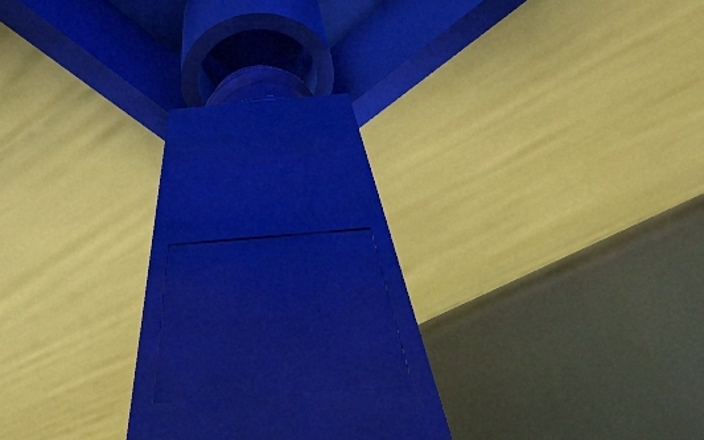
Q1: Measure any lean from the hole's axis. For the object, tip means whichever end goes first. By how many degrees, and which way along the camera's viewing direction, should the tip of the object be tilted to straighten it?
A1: 7.1° toward the camera

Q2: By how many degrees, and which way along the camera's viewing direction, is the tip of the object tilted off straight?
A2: 7.1° away from the camera

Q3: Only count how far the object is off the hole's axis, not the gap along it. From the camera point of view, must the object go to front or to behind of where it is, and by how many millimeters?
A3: To front, 2 mm
